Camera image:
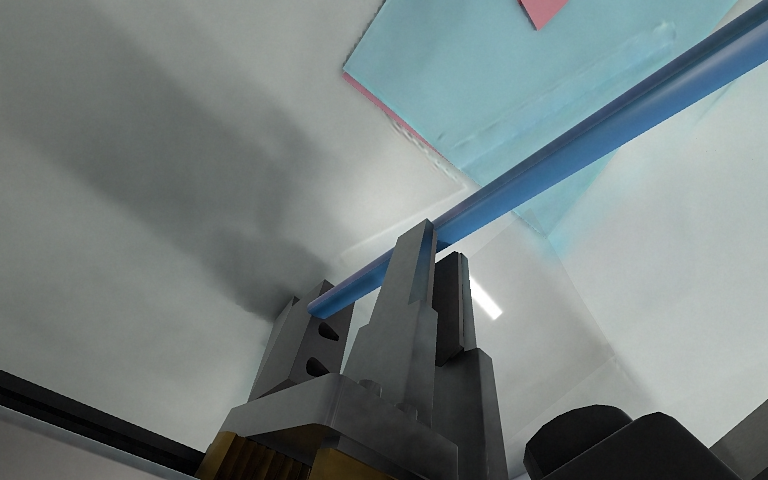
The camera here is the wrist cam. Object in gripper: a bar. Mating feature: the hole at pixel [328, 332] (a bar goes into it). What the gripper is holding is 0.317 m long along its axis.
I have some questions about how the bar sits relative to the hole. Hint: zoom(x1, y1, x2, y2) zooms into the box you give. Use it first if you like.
zoom(260, 270, 360, 370)
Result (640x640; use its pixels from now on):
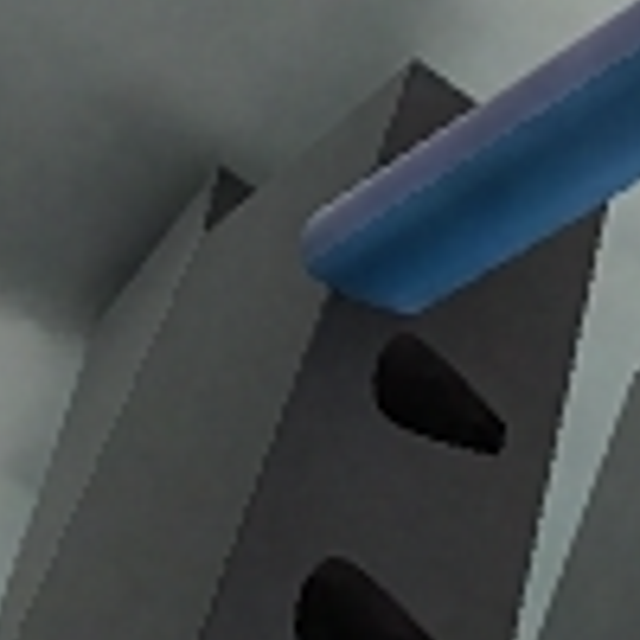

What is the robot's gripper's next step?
Tilt the bar's tail end 4° up in the image and 6° away from the camera, pivoting on its leading end. Move the bar 14 mm down in the image and 1 mm away from the camera. Then slide it straight in.

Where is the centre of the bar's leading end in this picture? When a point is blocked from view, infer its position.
x=361, y=266

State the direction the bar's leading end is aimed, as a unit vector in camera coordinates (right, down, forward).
[-0.69, 0.49, 0.54]

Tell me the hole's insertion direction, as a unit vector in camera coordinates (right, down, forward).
[-0.70, 0.57, 0.44]

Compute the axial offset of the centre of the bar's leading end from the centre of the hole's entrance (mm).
2 mm

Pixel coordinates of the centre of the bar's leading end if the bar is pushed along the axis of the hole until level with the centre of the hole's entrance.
x=346, y=277

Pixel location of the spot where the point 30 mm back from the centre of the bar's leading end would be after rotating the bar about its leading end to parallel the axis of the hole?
x=570, y=105
